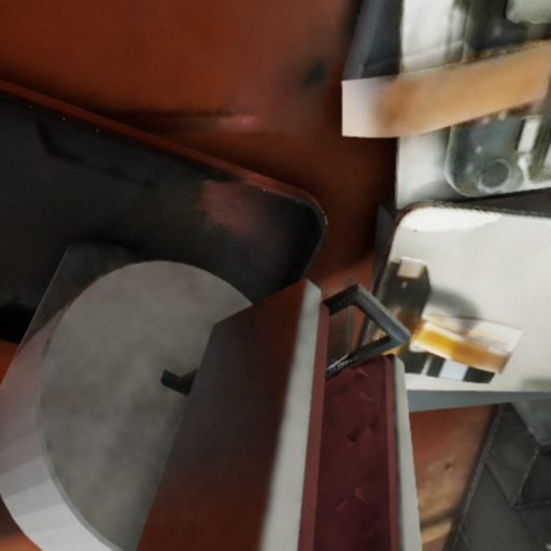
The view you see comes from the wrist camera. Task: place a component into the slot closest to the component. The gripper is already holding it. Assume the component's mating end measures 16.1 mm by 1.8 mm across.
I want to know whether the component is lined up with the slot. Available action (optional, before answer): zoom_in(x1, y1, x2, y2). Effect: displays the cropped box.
zoom_in(100, 180, 430, 510)
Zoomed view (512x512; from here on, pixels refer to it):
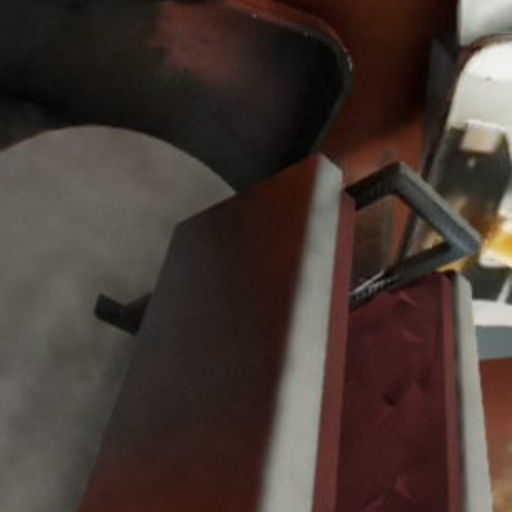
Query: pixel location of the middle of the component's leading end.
(163, 340)
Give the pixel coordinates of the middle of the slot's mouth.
(149, 330)
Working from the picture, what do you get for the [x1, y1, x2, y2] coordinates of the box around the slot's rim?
[94, 296, 201, 361]
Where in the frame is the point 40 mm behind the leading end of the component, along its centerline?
(405, 221)
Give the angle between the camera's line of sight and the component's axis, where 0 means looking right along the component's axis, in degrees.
44.7°
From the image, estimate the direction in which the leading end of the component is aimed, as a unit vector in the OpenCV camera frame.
[-0.73, 0.46, 0.51]
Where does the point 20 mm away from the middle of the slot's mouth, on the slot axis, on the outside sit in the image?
(242, 287)
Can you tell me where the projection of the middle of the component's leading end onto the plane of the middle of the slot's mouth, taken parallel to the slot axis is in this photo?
(153, 344)
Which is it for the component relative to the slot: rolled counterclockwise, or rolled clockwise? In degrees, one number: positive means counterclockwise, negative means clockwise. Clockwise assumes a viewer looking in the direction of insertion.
-1.4
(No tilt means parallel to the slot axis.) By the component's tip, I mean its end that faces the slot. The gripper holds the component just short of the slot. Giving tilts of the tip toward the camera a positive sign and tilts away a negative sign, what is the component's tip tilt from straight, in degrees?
+7.2°
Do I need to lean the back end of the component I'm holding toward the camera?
Yes.
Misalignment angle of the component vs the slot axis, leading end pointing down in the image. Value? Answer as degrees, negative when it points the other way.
+1.4
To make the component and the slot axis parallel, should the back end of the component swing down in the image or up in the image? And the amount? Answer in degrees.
down, 1.4°
